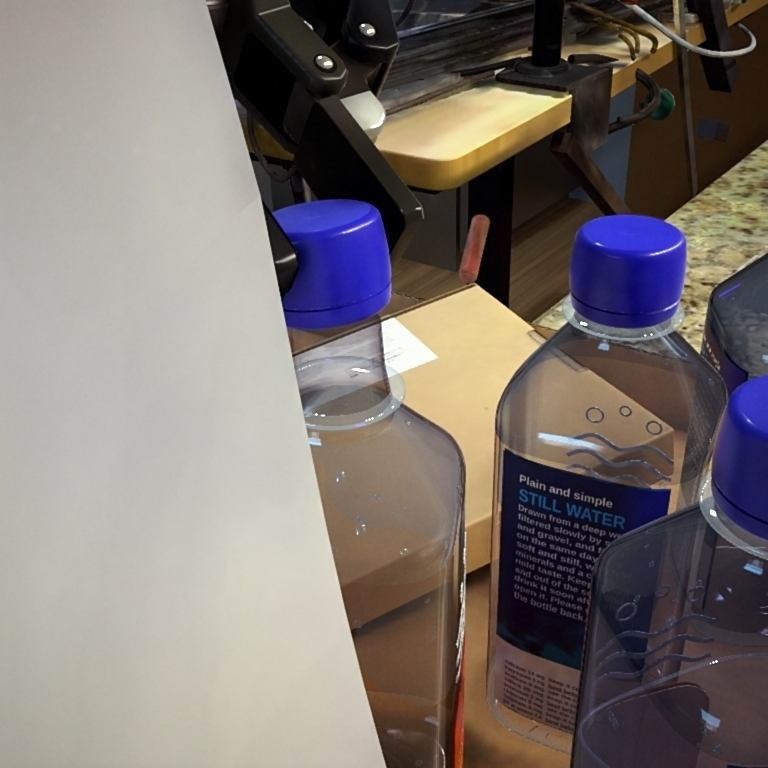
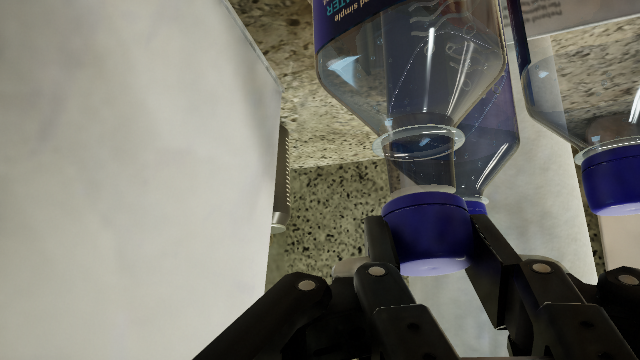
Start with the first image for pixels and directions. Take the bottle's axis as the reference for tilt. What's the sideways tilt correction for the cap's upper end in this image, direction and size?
Right, 5°
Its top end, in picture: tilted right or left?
left
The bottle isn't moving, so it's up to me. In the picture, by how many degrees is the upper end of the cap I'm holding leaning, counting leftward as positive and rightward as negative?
5°
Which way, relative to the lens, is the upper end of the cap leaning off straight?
Away from the lens
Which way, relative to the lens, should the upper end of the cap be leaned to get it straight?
Toward the lens
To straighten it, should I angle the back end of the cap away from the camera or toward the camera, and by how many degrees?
Toward the camera, 6 degrees
